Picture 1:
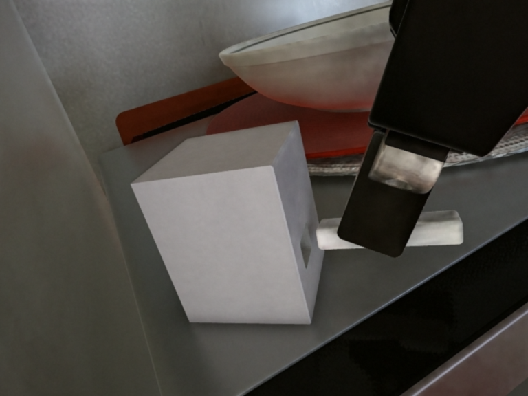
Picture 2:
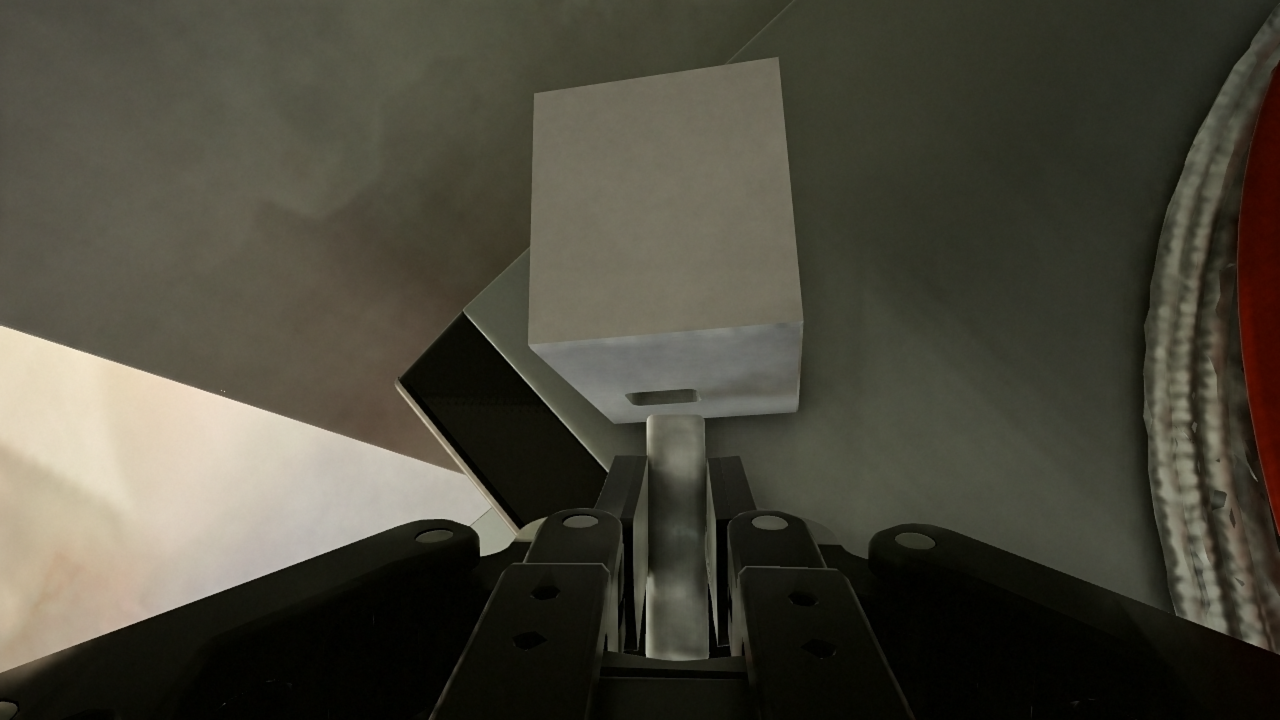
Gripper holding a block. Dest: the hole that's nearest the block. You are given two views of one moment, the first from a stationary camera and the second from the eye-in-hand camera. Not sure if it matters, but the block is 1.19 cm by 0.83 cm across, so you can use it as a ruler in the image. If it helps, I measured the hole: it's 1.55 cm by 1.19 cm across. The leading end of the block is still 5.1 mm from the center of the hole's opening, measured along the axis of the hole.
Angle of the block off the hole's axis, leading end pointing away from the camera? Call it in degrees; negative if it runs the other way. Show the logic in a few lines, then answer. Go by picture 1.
If it were straight, the block would be seen about 79° from end-on
It's seen about 77° from end-on
Its rear end leans 79 - 77 = 2° towards the camera, so its leading end points away from the camera
Final answer: +2

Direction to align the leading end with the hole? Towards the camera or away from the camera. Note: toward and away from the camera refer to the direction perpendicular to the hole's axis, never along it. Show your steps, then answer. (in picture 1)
Picture 1: leading end at (319, 234), hole at (306, 245)
Picture 2: leading end at (675, 417), hole at (663, 397)
Let g be the gap along the axis, d the offset away from picture 1's camera, and s the offset downward in picture 1
s ≈ -3.9 mm
In picture 1 it looks 5.2 mm out along the axis: 0.97 g + 0.23 d = 5.2
In picture 2 it looks 2.3 mm across the axis (right is positive): 0.91 d - 0.42 s = 2.3
Solving: g = 5.2 mm, d = 0.7 mm
Final answer: Towards

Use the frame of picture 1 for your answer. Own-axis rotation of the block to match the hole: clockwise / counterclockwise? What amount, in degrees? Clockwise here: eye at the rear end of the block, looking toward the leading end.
10° counterclockwise
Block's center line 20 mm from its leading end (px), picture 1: (374, 231)
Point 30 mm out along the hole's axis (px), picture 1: (389, 240)
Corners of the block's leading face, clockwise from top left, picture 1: (320, 218), (323, 237), (318, 251), (314, 229)
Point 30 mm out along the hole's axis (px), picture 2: (668, 539)
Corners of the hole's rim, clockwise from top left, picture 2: (622, 393), (695, 388), (702, 401), (634, 406)
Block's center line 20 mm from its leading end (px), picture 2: (675, 514)
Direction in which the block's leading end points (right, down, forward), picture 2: [0.01, -0.96, 0.29]
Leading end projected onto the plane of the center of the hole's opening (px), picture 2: (674, 393)
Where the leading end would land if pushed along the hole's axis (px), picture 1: (305, 234)
